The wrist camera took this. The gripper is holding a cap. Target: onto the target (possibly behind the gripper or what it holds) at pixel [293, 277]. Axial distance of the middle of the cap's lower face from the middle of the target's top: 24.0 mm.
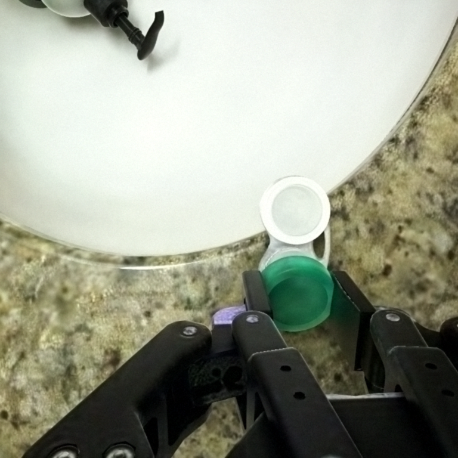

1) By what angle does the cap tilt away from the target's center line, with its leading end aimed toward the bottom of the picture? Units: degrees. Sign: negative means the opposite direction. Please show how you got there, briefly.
Leading end at (293, 287)
10 mm back along its center line: (297, 303)
If it were straight, that would be at (297, 291)
The difference has a component of 12.2 px toward the bottom of the picture
At about 2.63 px/mm, that's 12.2 / 2.63 = 4.6 mm
Its rear end leans asin(4.6 / 10) = 27° that way, so its leading end points toward the top of the picture
Final answer: -27
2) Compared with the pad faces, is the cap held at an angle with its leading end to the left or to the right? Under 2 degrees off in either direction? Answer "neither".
neither
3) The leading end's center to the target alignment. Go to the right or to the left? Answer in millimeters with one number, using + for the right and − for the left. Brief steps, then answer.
Leading end at (293, 287), target at (293, 277)
Gap along the axis ≈ 24.0 mm
Pushed straight on, it lands at (283, 279)
Its miss has a component of 9.6 px to the left
Scale that way ≈ 2.18 px/mm
Offset = 9.6 / 2.18 = 4.4 mm
Final answer: 4.4
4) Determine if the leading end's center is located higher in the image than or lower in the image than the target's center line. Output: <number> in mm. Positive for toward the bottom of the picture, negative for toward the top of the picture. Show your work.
Leading end at (293, 287), target at (293, 277)
Gap along the axis ≈ 24.0 mm
Pushed straight on, it lands at (283, 279)
Its miss has a component of 2.3 px toward the bottom of the picture
Scale that way ≈ 2.18 px/mm
Offset = 2.3 / 2.18 = 1.1 mm
Final answer: 1.1
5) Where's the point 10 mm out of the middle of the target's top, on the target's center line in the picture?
(297, 280)
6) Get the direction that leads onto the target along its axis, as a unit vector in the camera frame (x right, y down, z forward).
[-0.03, -0.01, 1.00]
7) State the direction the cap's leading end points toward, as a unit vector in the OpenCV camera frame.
[-0.04, -0.47, 0.88]
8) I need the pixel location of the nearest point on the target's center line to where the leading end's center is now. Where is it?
(304, 285)
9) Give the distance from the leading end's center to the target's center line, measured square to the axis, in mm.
4.5 mm
